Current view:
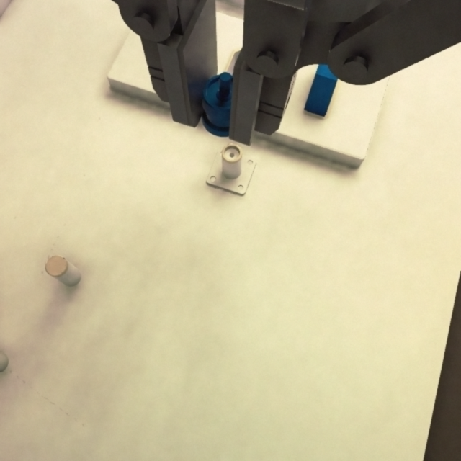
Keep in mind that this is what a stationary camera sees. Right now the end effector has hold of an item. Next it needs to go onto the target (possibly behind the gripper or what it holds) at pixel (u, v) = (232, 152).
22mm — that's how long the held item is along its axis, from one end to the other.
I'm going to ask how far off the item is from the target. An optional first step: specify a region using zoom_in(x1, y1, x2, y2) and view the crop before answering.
zoom_in(150, 60, 310, 220)
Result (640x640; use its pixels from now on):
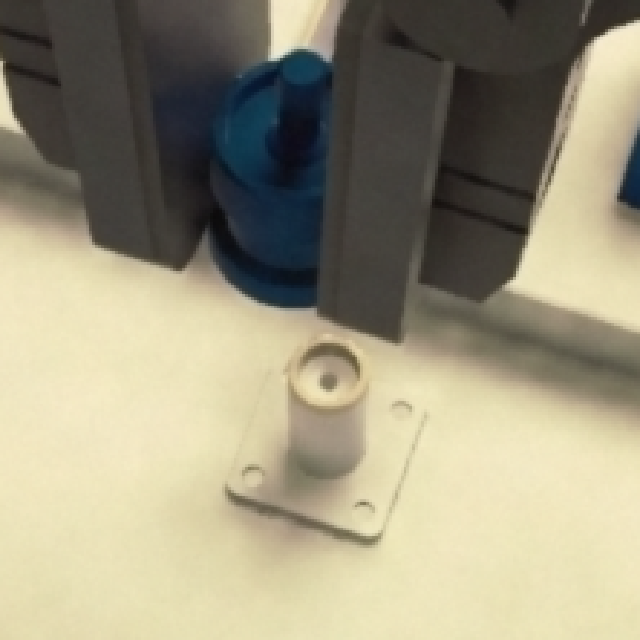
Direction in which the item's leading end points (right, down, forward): [-0.04, 0.34, 0.94]
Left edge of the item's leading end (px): (206, 235)
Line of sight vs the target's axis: 28°
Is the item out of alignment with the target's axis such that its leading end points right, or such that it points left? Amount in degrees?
Left, 1°
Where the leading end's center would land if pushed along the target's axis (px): (289, 389)
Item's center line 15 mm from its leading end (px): (296, 127)
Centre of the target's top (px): (329, 371)
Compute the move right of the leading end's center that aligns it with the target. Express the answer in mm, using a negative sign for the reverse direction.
+3.8
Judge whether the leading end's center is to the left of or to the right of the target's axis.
Left
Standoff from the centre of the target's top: 26.2 mm
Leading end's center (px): (291, 239)
